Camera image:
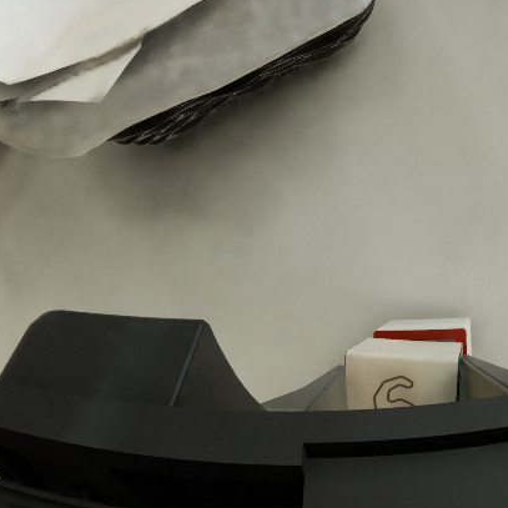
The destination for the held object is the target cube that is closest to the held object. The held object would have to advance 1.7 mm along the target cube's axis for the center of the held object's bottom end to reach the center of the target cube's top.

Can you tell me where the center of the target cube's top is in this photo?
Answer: [420, 373]
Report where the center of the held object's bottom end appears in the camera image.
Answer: [413, 384]
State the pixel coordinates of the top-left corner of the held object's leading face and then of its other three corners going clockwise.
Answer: [368, 337], [463, 341], [459, 429], [363, 423]
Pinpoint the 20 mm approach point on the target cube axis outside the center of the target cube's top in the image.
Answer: [411, 387]
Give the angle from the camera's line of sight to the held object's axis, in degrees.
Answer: 15
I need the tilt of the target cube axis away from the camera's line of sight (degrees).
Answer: 14
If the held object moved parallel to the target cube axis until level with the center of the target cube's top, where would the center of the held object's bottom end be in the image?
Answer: [414, 383]
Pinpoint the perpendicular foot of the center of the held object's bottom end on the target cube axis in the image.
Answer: [419, 375]
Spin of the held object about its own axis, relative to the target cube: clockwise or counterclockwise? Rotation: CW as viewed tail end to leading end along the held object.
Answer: clockwise
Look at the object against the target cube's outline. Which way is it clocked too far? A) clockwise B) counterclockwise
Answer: A
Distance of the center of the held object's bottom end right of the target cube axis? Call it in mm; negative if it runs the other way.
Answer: -2
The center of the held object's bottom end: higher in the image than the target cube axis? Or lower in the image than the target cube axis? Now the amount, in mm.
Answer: 3 mm lower
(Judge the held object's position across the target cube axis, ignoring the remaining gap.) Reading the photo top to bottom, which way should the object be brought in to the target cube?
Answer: Toward the top
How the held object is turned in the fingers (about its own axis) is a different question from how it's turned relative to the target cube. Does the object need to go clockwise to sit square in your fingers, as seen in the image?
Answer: No
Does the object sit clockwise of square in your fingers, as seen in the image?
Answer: Yes
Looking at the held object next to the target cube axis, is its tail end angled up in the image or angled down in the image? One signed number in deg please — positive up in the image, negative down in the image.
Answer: 0
